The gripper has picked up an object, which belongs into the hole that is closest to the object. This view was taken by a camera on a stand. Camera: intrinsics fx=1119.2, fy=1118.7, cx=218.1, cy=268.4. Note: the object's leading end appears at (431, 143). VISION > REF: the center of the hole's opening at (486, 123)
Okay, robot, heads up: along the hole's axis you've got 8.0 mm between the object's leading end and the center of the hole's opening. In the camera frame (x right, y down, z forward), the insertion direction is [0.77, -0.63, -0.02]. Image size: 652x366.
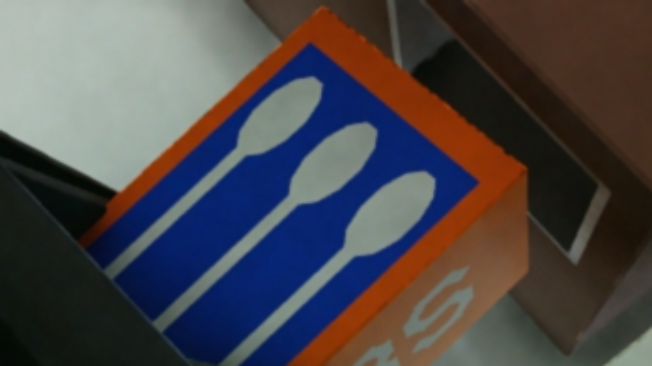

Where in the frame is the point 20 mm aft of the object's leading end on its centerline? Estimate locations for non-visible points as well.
(326, 242)
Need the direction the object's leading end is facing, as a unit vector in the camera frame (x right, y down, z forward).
[0.73, -0.68, 0.06]
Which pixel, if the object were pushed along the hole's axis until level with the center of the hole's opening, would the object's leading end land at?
(476, 106)
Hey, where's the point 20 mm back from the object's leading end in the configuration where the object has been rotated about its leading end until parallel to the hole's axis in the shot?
(319, 235)
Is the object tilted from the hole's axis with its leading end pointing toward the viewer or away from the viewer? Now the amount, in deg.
4° away
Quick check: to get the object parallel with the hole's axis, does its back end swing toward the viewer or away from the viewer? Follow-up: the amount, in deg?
4° away
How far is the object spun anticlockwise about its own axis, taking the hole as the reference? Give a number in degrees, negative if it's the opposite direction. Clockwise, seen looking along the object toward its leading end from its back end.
9
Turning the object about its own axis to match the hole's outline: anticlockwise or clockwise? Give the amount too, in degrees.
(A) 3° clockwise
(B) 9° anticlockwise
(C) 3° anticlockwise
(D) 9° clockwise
D
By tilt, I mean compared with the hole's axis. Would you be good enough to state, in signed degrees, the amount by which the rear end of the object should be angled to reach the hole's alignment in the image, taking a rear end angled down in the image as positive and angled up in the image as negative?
-4°
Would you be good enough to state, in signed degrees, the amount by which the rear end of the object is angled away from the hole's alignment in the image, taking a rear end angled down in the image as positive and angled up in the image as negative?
+4°
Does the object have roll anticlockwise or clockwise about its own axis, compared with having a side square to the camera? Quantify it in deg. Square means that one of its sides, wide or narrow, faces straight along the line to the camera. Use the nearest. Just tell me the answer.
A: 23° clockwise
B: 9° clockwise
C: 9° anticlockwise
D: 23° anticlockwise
D
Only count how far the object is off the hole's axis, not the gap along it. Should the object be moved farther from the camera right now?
Yes
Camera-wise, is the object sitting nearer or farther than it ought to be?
nearer
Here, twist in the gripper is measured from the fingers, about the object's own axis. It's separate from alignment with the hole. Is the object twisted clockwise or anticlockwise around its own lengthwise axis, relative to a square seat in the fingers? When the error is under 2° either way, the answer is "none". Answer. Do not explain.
none
